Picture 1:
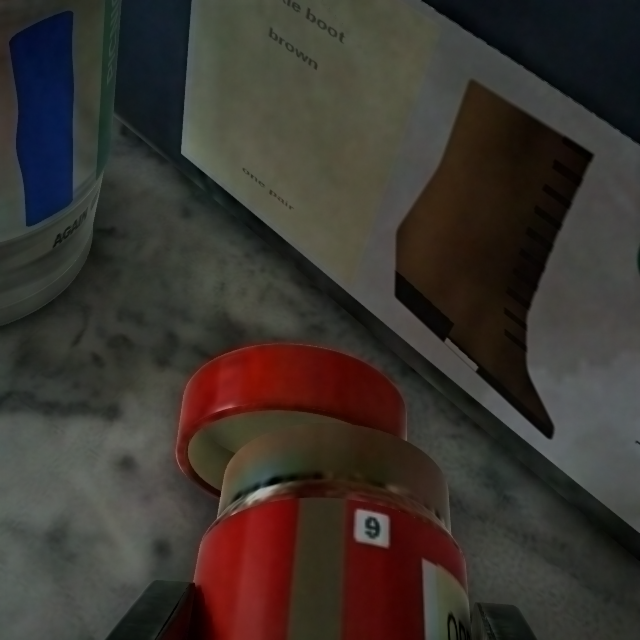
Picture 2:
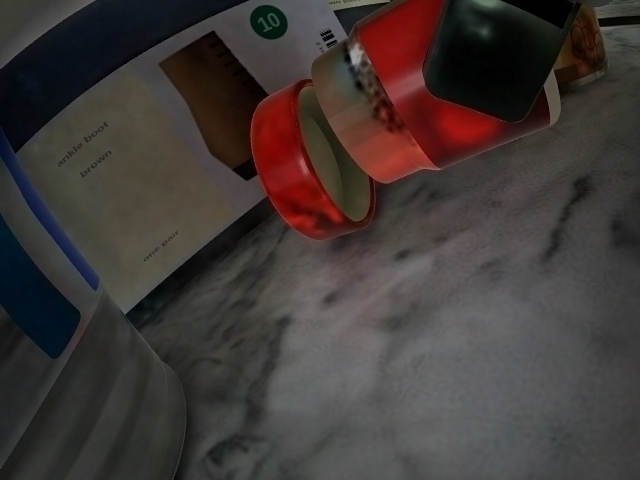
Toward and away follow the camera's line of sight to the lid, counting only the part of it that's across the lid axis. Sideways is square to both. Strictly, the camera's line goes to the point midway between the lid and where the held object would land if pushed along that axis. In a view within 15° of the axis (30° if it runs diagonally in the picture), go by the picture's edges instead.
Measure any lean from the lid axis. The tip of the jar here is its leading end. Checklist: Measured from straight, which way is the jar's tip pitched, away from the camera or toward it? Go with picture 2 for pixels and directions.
The tip is pitched 3.9° away from the camera.
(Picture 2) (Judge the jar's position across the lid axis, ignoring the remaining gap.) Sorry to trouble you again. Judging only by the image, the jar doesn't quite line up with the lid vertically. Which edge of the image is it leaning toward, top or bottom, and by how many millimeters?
Top, 6.8 mm
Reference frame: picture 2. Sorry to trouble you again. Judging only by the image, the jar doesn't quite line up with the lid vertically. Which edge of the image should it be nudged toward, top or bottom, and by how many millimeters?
Bottom, 6.8 mm
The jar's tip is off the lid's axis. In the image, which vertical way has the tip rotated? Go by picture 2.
Down
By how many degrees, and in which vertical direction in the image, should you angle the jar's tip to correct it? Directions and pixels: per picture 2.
5.9° up
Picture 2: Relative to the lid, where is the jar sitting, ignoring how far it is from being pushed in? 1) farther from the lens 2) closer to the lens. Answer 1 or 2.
1
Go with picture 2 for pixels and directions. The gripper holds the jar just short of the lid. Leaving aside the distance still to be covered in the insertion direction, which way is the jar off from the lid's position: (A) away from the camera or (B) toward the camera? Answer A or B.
A
